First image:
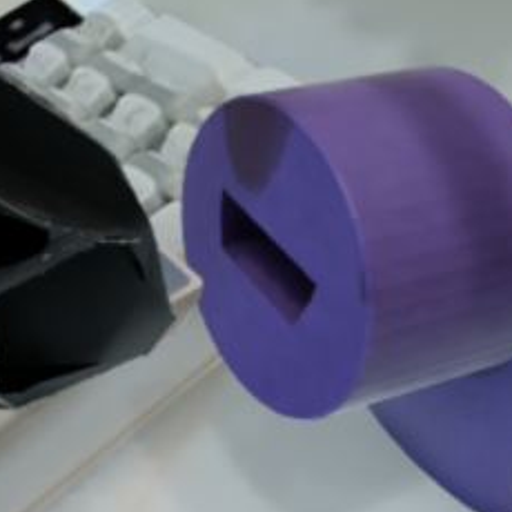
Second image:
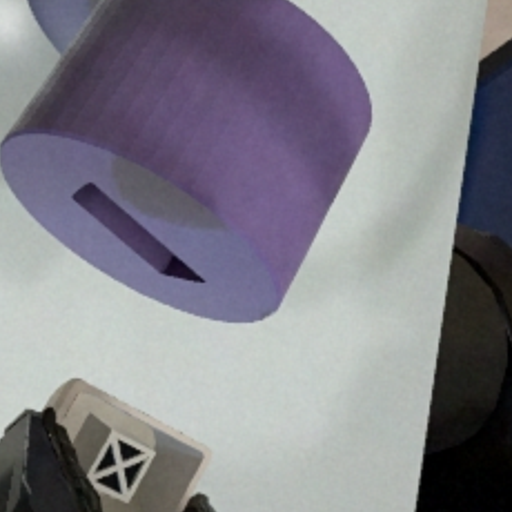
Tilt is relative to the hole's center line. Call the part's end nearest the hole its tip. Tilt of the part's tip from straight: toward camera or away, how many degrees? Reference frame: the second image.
Toward, 14.1°
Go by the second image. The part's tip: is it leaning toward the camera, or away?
toward
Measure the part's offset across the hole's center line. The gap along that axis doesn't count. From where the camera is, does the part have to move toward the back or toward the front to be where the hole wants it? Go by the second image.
back
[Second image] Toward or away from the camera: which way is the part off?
Toward the camera
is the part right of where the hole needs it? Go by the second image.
yes
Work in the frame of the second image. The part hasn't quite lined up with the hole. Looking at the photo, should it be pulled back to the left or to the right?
It should be pulled back to the left.
